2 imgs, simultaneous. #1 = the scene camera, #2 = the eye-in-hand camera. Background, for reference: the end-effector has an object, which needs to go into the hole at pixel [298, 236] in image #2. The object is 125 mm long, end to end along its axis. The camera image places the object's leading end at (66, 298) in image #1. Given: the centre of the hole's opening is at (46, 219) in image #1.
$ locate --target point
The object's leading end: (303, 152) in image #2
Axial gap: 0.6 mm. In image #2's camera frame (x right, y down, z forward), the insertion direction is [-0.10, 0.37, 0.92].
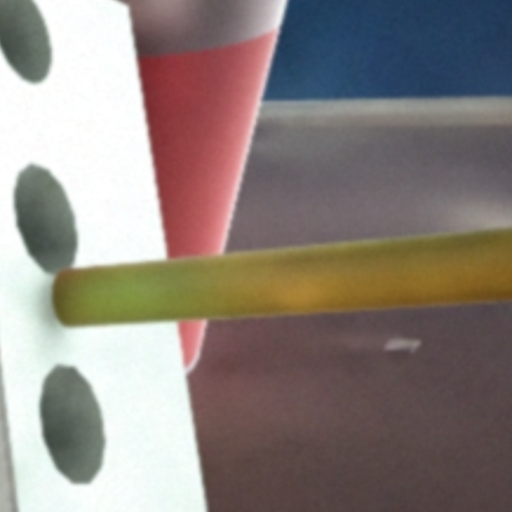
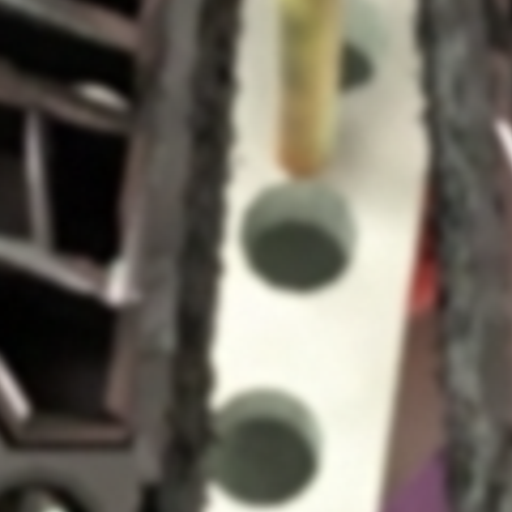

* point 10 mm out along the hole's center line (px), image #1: (133, 195)
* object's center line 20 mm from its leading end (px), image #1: (261, 283)
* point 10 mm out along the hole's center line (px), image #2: (301, 209)
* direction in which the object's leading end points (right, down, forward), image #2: [-0.08, 0.49, 0.87]
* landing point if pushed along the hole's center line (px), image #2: (302, 154)
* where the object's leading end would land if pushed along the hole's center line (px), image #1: (61, 299)

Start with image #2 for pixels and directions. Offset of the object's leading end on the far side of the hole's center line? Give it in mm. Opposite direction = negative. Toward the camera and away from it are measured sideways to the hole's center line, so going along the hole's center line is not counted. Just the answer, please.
8.2

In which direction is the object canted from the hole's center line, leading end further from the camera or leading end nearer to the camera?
nearer

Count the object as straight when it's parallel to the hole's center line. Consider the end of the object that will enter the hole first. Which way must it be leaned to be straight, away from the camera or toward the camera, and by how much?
Away from the camera, 7°

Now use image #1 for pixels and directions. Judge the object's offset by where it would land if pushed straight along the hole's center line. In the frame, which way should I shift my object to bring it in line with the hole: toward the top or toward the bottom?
top

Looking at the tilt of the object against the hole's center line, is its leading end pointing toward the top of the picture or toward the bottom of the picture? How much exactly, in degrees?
up, 8 deg

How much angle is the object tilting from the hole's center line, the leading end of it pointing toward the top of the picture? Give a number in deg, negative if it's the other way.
8
